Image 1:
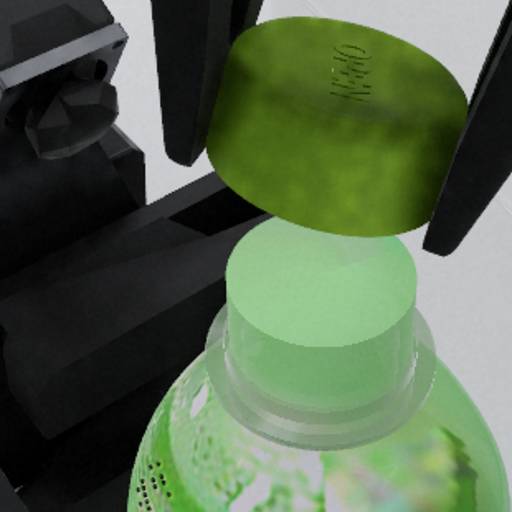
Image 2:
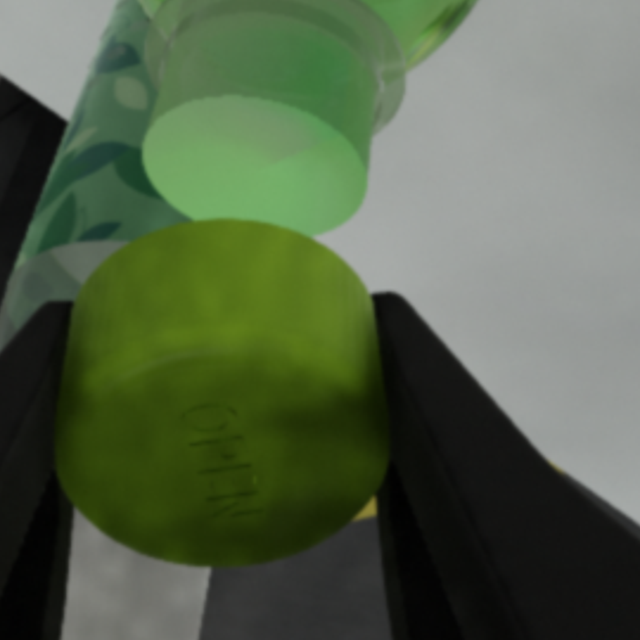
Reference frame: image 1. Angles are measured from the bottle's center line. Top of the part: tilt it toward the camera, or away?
Toward
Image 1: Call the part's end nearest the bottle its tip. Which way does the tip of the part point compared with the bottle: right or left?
Left
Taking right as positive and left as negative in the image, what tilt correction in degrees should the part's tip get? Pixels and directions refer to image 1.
13°
